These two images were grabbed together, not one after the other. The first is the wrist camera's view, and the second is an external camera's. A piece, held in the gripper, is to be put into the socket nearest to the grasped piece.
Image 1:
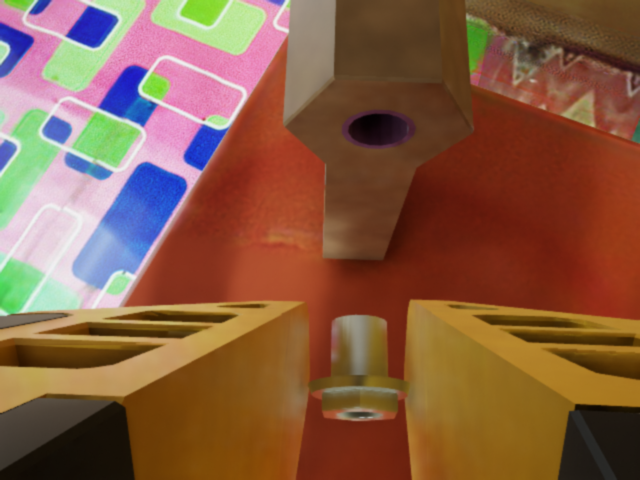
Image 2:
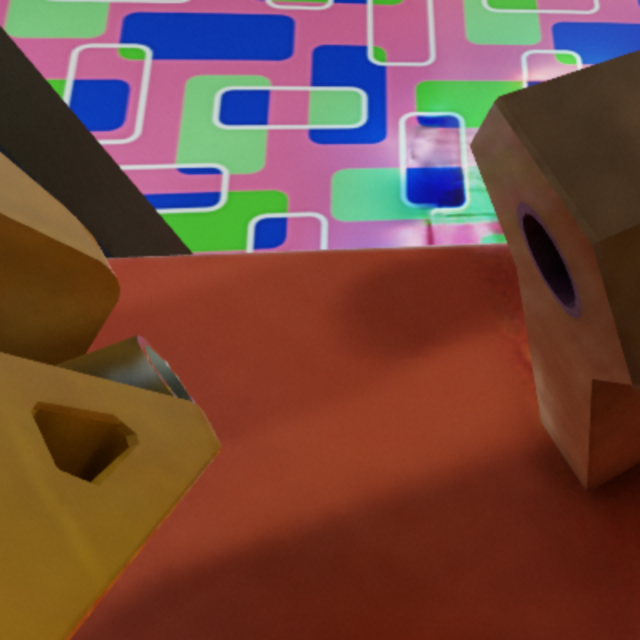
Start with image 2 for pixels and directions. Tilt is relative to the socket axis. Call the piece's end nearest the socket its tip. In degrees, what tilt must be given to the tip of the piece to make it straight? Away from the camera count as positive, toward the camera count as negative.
-2°
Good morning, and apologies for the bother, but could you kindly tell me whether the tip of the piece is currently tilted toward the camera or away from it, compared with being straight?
Away
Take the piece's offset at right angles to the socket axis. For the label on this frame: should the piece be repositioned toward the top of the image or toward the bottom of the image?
Bottom
